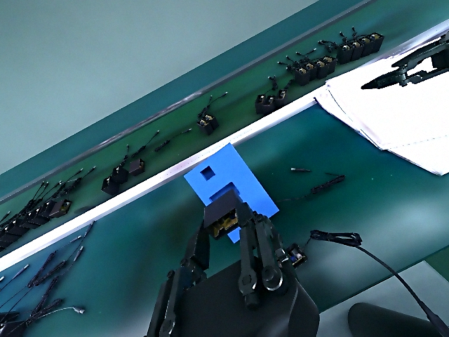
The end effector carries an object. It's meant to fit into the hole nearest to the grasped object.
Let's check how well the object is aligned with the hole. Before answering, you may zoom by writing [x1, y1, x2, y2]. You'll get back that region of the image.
[150, 150, 250, 250]
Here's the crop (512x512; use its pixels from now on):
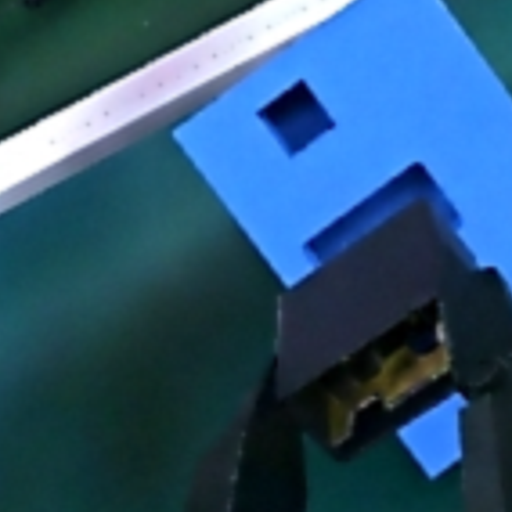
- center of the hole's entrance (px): (382, 235)
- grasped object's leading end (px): (376, 275)
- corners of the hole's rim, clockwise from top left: (298, 247), (419, 158), (466, 223), (346, 311)
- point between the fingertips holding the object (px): (366, 306)
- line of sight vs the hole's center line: 13 degrees
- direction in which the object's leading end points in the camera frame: [-0.11, -0.37, 0.92]
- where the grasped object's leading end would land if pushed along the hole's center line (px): (374, 231)

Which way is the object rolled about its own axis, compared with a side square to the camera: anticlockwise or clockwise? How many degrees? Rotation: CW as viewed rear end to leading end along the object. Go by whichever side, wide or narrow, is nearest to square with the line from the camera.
anticlockwise, 28 degrees

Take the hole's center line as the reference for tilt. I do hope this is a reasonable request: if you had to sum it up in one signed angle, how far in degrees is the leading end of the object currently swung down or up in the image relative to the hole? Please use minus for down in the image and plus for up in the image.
+20°

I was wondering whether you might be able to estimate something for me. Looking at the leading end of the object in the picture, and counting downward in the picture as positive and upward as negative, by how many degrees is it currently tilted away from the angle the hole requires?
-20°

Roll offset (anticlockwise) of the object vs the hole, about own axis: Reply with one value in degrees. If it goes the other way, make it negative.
1
